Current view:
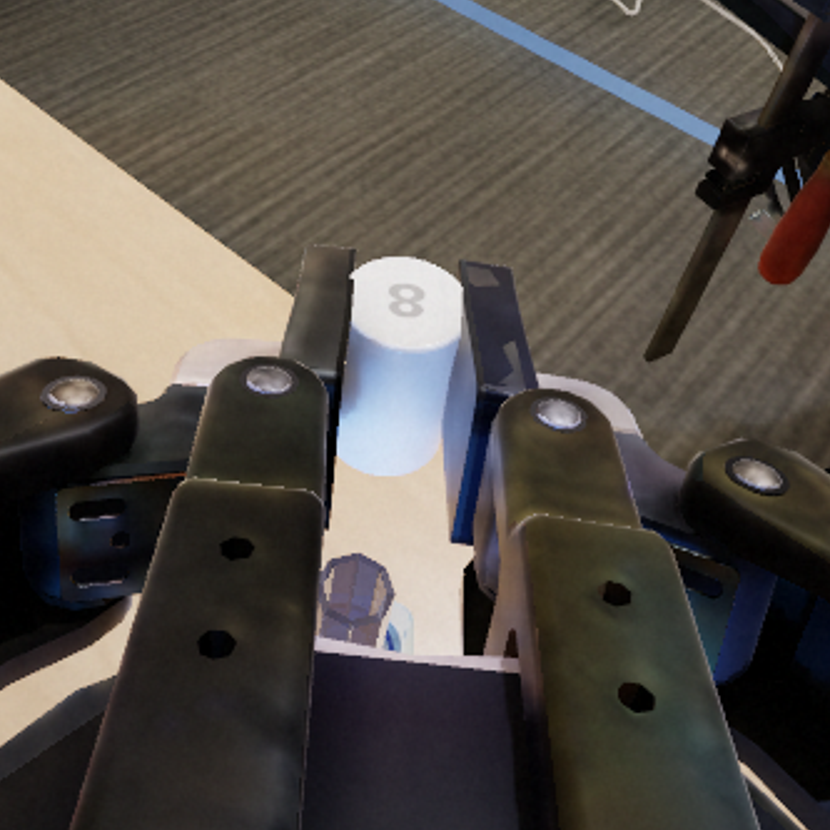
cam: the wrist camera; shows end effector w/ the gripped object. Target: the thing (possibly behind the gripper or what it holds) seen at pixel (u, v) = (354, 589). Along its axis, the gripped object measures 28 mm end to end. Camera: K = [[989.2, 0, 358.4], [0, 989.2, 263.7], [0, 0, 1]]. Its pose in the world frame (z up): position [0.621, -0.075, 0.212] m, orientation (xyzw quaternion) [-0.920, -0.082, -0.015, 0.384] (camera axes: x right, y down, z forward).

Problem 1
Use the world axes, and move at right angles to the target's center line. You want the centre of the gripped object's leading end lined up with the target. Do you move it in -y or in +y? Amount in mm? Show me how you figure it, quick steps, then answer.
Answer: Move right ≈ 0.3 mm, along [1.00, -0.03, 0.00]
Move away from the camera ≈ -9.3 mm, along [0.03, 1.00, 0.00]
y: 0.3 × -0.03 + -9.3 × 1.0 = -9.3 mm
Answer: 9.3 mm -y

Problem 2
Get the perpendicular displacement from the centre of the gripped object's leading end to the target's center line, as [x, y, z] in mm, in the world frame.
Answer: [0.0, -9.3, 0.0]

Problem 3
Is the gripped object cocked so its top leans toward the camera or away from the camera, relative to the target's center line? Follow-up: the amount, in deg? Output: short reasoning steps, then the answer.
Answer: If it were straight, the gripped object would be seen about 36° from end-on
It's seen about 37° from end-on
Its top leans 37 - 36 = 1° away from the camera, so its bottom points toward the camera
Answer: 1° away

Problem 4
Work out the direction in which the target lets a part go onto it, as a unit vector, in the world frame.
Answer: [0.00, 0.00, -1.00]

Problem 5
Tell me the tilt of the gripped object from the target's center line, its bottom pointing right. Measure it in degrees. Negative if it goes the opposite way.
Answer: 0

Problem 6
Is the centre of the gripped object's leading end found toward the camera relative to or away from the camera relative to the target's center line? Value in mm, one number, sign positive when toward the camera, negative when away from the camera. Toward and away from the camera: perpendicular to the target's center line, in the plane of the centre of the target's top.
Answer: -9.3

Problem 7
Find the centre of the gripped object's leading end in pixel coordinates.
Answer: (382, 426)

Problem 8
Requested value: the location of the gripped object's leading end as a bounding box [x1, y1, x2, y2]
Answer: [323, 379, 441, 477]

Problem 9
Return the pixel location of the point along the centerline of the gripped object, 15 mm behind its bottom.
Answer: (395, 361)

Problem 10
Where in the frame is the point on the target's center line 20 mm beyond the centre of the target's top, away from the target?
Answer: (366, 527)

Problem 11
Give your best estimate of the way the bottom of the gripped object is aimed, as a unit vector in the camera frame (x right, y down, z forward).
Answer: [-0.10, 0.71, 0.70]

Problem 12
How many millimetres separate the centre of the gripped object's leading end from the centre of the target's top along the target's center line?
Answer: 33.4 mm

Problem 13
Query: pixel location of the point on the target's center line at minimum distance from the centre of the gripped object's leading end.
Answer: (375, 478)

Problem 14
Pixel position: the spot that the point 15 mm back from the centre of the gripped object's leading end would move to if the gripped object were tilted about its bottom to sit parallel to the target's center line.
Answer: (394, 362)

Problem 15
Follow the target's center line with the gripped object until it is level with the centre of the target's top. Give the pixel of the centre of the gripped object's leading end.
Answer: (362, 539)
